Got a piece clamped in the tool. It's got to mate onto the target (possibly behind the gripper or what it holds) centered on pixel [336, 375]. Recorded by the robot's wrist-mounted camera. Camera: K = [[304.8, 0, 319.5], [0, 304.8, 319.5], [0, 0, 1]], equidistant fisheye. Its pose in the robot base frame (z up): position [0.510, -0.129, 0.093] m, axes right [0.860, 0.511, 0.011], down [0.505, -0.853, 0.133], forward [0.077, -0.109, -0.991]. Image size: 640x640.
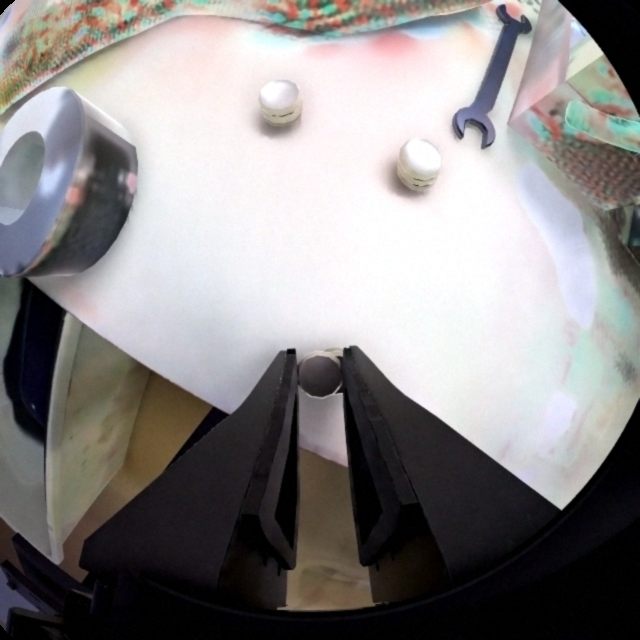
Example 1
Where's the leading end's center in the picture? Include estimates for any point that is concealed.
[319, 373]
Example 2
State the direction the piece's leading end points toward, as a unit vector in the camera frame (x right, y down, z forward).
[-0.02, -0.07, 1.00]
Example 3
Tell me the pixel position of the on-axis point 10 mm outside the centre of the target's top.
[338, 384]
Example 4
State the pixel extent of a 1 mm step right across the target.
2.8
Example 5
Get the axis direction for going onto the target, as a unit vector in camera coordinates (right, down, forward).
[-0.01, -0.13, 0.99]
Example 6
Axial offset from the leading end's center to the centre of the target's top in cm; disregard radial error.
0.30 cm
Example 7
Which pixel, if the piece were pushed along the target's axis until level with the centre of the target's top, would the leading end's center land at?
[319, 370]
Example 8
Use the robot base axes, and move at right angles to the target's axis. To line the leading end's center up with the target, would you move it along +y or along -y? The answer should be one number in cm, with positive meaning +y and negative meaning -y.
0.17
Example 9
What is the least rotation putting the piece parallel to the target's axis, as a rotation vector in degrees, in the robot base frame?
[4, 1, 0]
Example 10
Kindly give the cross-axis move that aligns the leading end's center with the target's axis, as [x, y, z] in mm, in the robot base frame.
[6.2, 1.7, 0.0]
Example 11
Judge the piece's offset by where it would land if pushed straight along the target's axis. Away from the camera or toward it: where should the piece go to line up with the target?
Away from it
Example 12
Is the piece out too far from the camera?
No
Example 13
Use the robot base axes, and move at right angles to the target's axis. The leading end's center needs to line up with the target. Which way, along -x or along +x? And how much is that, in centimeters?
0.62 cm +x
